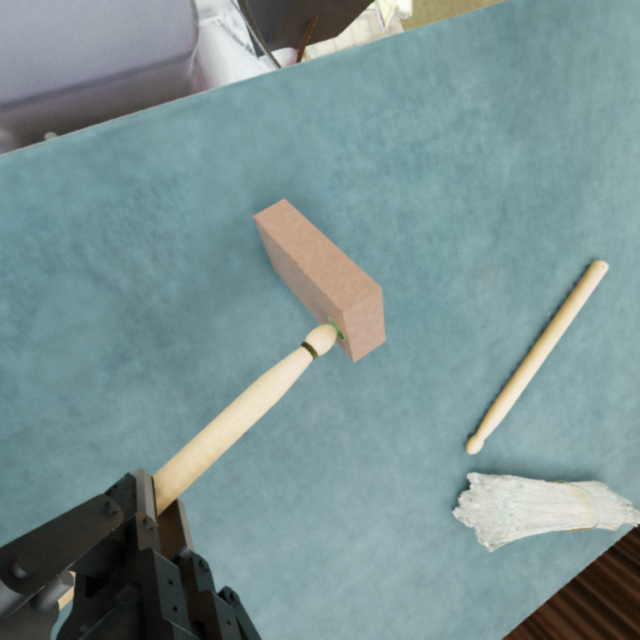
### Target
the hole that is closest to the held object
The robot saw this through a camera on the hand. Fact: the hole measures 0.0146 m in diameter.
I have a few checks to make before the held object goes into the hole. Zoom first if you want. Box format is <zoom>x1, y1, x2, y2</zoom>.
<zoom>240, 260, 370, 390</zoom>
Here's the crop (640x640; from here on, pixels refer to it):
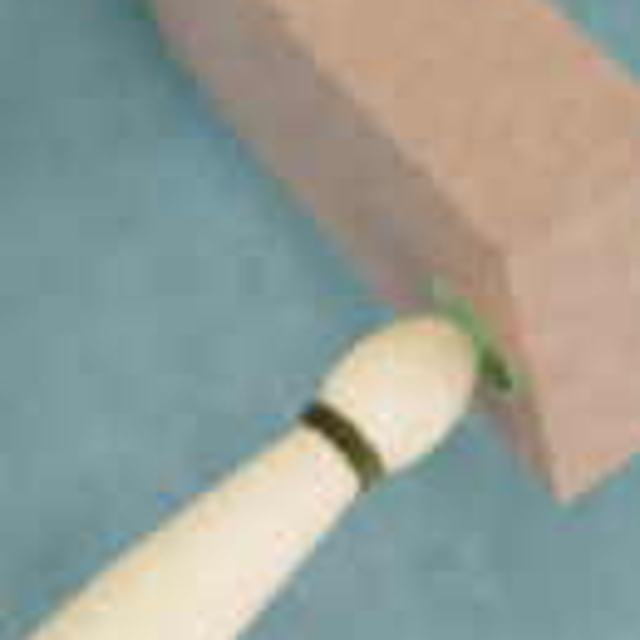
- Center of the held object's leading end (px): (461,333)
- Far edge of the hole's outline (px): (462,348)
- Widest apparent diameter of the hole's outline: 129 px
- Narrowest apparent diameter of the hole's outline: 28 px
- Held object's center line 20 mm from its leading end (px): (336,451)

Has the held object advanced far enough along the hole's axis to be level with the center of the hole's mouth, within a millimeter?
Yes
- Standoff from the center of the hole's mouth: 1 mm
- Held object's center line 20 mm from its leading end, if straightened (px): (314,429)
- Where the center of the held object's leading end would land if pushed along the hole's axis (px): (465,330)

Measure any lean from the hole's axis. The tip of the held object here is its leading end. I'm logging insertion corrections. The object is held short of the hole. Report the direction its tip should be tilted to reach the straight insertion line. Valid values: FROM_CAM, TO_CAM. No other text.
TO_CAM

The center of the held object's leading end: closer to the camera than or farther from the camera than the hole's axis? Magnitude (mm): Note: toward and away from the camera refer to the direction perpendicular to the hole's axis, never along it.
Unclear from this view: probably between 8 mm closer and 3 mm farther. A closer look or another angle would help.

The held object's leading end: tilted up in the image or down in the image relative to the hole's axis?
Up
